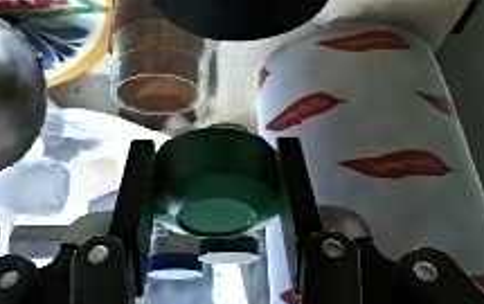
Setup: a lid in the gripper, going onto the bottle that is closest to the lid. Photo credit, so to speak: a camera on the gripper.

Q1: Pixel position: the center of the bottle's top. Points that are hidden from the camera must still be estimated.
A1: (158, 95)
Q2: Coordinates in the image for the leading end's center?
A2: (215, 164)
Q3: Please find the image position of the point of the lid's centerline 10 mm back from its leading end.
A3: (216, 194)
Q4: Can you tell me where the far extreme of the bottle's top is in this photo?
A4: (159, 115)
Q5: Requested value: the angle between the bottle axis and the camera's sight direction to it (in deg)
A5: 64°
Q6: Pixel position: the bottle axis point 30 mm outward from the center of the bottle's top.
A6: (153, 179)
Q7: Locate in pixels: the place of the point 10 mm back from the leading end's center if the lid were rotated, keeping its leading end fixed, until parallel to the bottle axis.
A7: (215, 197)
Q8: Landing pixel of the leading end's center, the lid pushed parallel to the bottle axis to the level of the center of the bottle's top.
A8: (213, 83)
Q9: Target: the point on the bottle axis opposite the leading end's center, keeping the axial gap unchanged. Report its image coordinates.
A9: (153, 175)
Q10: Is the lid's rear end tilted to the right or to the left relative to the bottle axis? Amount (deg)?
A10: 0°
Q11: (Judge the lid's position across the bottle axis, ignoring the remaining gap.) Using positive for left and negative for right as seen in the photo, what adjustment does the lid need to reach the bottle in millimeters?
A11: +20.2 mm
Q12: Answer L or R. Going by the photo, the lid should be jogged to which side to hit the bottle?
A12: L
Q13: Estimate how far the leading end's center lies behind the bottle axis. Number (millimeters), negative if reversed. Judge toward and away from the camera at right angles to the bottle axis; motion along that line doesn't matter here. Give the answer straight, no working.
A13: -10.5
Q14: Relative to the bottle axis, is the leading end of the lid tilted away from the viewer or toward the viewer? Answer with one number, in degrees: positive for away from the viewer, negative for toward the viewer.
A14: 12
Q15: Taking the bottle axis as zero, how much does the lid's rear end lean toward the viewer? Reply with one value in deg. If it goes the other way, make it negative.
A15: 12
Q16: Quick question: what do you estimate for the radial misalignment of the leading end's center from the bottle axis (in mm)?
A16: 22.8 mm
